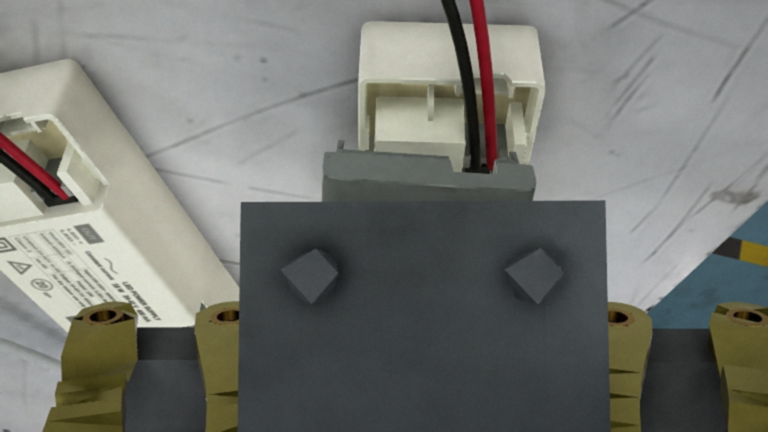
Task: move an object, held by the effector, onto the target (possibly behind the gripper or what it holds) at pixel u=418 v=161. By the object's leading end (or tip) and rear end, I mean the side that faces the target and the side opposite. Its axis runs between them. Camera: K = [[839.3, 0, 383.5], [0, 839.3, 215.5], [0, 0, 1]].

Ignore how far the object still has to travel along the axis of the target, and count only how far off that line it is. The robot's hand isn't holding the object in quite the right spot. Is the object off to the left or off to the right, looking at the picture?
It's off to the right.
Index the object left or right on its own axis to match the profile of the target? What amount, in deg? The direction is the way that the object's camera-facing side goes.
left, 3.0 deg
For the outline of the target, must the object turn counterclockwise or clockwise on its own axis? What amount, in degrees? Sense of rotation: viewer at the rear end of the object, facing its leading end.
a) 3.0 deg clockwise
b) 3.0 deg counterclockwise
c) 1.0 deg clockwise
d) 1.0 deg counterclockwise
b
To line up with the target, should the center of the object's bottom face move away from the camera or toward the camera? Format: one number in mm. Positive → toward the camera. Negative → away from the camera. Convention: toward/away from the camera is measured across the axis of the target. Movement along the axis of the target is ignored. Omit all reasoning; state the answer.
-5.7
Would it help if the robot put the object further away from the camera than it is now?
Yes
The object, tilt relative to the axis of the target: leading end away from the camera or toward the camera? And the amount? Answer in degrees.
away, 11.3 deg
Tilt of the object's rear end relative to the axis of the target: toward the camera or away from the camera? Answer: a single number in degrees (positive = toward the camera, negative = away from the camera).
11.3
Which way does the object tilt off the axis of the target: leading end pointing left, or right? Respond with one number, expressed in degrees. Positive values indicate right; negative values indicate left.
-0.3
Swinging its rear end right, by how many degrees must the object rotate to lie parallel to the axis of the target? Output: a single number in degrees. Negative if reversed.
-0.3
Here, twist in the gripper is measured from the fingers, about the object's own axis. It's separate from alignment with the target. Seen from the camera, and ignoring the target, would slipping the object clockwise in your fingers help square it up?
No
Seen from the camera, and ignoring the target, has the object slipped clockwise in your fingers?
Yes
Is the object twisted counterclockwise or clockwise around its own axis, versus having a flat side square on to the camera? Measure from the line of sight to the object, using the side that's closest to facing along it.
clockwise
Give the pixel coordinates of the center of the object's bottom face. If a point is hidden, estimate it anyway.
(422, 186)
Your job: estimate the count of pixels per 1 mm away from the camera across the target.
3.0
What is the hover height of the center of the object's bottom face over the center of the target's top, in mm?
12.4 mm
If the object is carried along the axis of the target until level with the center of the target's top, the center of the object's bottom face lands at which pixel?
(421, 143)
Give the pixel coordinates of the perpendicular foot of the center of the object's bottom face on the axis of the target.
(418, 204)
